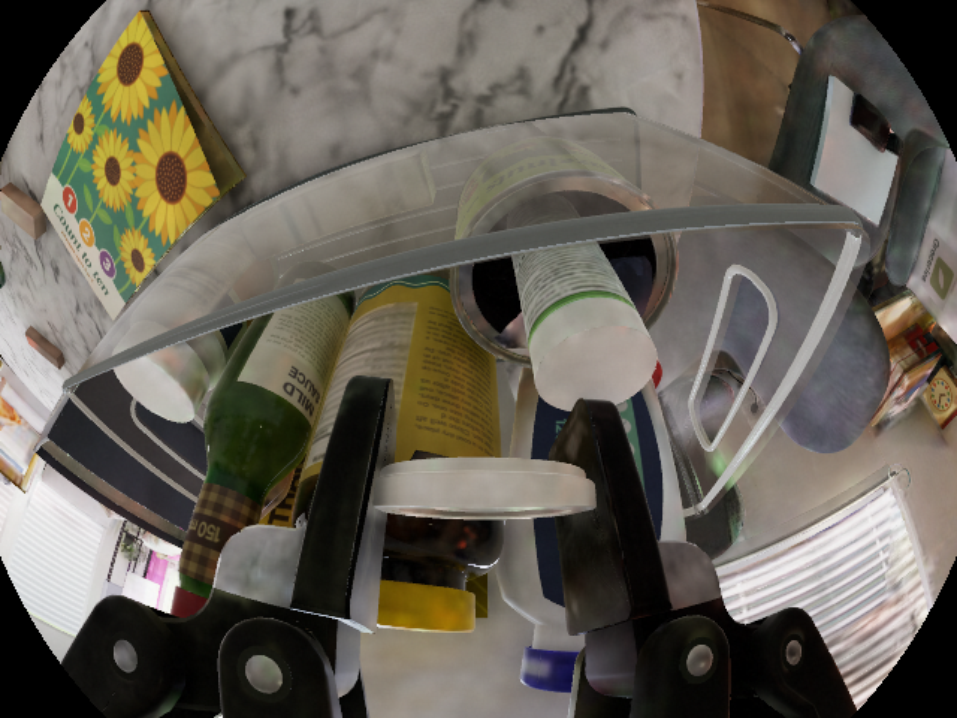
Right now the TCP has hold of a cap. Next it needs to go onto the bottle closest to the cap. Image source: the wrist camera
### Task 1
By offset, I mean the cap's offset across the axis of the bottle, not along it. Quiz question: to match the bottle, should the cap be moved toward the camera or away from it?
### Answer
Away from it
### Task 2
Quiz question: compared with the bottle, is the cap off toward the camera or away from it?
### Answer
Toward it
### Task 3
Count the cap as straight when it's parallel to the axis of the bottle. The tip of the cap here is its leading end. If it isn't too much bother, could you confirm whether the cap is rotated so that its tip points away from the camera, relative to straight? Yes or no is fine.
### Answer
No
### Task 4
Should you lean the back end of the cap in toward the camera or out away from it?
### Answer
toward
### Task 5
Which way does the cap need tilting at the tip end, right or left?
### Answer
Left
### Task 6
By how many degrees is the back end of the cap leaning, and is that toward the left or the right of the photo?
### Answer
5°, toward the left.
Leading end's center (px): (482, 478)
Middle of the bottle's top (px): (598, 374)
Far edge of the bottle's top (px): (598, 411)
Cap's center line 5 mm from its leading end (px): (482, 510)
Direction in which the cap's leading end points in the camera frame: [0.01, -0.88, 0.48]
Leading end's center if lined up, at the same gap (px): (628, 485)
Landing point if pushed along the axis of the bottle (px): (480, 354)
